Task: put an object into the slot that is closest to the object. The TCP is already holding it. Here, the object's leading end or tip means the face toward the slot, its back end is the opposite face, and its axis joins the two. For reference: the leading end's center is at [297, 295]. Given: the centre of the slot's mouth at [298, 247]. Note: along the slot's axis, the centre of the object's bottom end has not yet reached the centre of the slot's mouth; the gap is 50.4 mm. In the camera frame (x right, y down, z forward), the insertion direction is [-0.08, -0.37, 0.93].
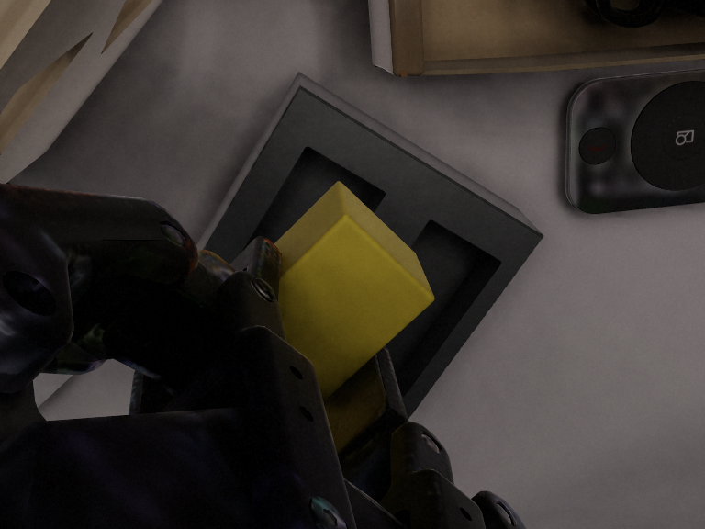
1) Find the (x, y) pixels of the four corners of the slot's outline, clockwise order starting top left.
[306, 145], [386, 193], [290, 339], [212, 299]

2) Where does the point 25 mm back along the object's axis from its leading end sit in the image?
[297, 339]

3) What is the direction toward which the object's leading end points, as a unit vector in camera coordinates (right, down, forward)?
[-0.07, -0.36, 0.93]

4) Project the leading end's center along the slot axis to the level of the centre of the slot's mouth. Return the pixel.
[295, 230]

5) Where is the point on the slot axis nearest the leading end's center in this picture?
[301, 315]

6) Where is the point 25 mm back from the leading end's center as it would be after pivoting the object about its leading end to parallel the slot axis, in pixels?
[299, 340]

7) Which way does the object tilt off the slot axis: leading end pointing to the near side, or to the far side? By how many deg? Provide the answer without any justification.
far side, 1°

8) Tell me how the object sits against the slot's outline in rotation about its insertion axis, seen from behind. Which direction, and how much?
Clockwise, 13 degrees

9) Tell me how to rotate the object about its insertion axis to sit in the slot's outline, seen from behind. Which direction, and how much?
Counterclockwise, 13 degrees

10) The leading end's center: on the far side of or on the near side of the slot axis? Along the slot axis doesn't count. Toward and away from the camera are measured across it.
near side

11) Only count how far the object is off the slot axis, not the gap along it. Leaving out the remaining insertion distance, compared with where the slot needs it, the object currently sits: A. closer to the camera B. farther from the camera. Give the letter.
A
